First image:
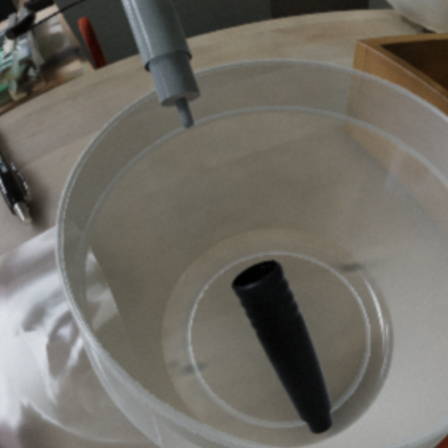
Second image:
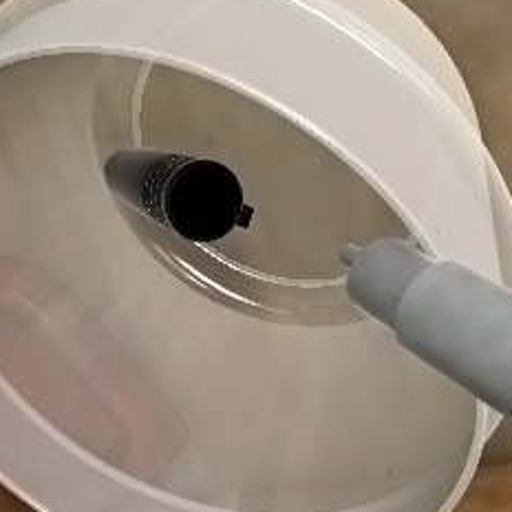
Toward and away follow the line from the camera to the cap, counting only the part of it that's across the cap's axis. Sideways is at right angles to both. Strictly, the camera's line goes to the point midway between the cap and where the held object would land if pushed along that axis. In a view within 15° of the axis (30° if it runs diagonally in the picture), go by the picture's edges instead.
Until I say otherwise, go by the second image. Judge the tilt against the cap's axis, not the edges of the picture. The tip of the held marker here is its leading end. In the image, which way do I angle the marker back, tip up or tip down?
Tip down
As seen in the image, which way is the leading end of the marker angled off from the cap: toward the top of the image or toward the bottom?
top
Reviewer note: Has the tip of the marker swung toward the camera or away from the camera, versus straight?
The tip has swung 12° toward the camera.
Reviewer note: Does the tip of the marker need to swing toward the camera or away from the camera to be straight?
The tip needs to swing 12° away from the camera.
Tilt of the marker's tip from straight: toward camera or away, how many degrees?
Toward, 12°
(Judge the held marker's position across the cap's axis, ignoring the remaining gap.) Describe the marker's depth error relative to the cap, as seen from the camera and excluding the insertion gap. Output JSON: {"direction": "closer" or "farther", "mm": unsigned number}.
{"direction": "farther", "mm": 5.1}
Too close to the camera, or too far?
Too far.
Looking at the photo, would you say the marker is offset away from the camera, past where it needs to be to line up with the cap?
Yes
